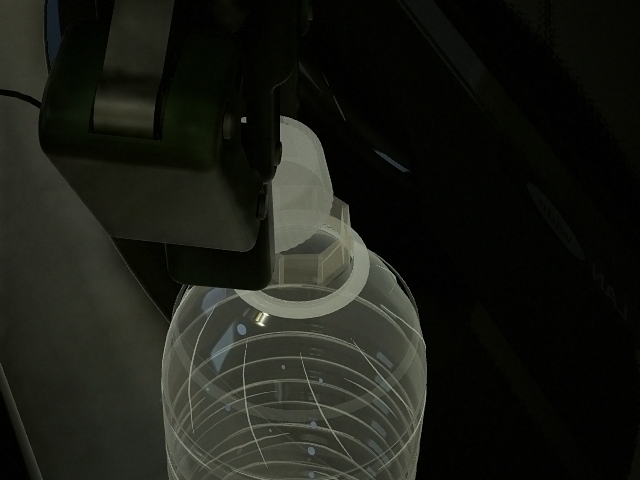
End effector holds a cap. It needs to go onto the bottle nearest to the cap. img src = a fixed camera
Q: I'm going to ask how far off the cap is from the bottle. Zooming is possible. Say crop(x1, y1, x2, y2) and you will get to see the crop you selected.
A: crop(70, 60, 350, 340)
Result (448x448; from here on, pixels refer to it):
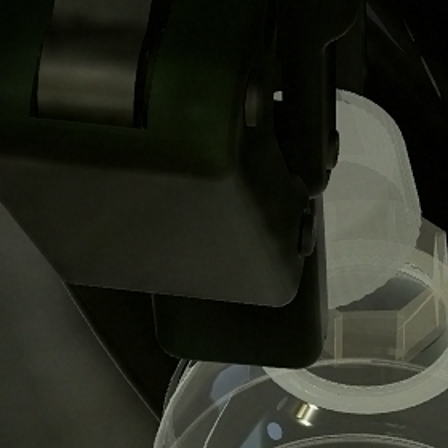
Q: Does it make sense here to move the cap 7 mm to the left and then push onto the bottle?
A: No. That move goes the wrong way. Swing the cap's tail end 10 degrees to the right and 3 degrees away from the viewer, pivoting on its bottom. Shift the cap 7 mm to the right. Then slide it straight on.
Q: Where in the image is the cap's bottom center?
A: (314, 230)
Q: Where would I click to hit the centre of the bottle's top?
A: (366, 257)
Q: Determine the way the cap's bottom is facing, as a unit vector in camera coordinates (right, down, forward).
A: [0.15, 0.64, 0.75]
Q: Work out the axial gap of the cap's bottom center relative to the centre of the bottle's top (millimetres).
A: 5 mm
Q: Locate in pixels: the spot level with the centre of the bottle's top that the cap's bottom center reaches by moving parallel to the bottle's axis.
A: (314, 256)
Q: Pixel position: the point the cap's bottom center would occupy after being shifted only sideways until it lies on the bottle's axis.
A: (367, 231)
